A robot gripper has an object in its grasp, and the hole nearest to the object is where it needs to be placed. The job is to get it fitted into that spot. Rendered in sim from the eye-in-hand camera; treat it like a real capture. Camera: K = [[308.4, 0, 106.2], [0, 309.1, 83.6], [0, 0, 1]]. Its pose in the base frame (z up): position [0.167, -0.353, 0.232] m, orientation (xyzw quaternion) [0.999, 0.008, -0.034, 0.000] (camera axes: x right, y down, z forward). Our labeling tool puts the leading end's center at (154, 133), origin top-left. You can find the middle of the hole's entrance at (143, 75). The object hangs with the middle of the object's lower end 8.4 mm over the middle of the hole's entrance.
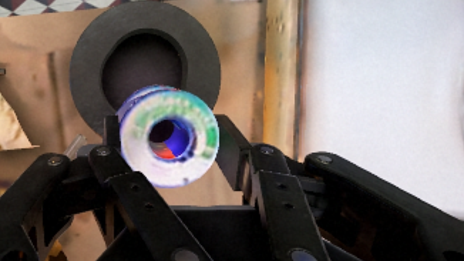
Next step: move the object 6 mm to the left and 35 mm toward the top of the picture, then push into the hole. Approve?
Not yet. Swing the object's rear end 4.8° to the left and 4.5° toward the top of the picture, pivoting on its leading end. Then make that move, and slide it straight in.
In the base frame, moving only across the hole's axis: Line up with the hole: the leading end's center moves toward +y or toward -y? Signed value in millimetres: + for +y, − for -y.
35
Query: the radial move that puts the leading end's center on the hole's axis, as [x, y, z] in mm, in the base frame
[-6.5, 34.9, 0.0]
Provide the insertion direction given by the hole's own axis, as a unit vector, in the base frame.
[0.00, 0.00, -1.00]
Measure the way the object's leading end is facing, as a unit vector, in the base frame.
[-0.09, 0.08, -0.99]
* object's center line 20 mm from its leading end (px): (160, 142)
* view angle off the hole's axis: 3.4°
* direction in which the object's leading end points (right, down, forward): [-0.02, -0.08, 1.00]
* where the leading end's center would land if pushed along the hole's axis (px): (153, 131)
